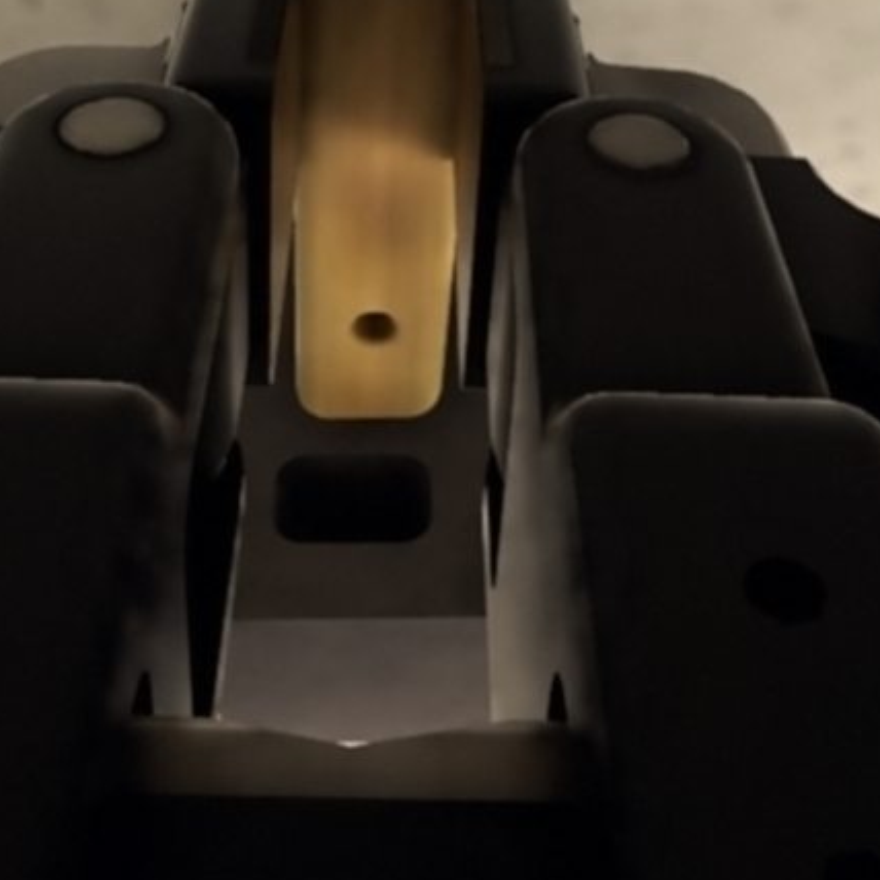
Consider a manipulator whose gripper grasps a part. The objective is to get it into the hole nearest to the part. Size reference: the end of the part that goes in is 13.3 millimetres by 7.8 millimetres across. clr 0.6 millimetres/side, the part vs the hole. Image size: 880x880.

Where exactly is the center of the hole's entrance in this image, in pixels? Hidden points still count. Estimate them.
(353, 497)
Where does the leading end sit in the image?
(367, 395)
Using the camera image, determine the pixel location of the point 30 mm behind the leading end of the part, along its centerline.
(379, 144)
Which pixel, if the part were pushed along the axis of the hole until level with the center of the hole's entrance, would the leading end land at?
(367, 432)
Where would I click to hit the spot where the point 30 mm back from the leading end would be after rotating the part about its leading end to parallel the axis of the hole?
(370, 170)
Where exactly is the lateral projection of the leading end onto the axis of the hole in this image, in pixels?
(353, 462)
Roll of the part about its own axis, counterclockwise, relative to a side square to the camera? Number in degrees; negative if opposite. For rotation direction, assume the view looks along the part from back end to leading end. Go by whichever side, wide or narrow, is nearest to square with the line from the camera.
+4
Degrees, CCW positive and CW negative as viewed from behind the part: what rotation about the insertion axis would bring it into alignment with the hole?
-2°
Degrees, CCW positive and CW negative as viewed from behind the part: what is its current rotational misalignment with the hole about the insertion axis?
2°
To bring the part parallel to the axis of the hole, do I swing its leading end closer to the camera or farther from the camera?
Farther
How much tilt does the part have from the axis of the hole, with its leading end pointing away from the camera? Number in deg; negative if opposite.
-6
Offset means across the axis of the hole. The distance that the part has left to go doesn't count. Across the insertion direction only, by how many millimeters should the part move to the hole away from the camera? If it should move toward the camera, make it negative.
-7.0 mm
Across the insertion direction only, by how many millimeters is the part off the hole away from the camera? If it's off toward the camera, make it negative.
+7.0 mm
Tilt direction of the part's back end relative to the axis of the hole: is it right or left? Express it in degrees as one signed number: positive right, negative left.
+1
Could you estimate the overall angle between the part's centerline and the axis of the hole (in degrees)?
6°
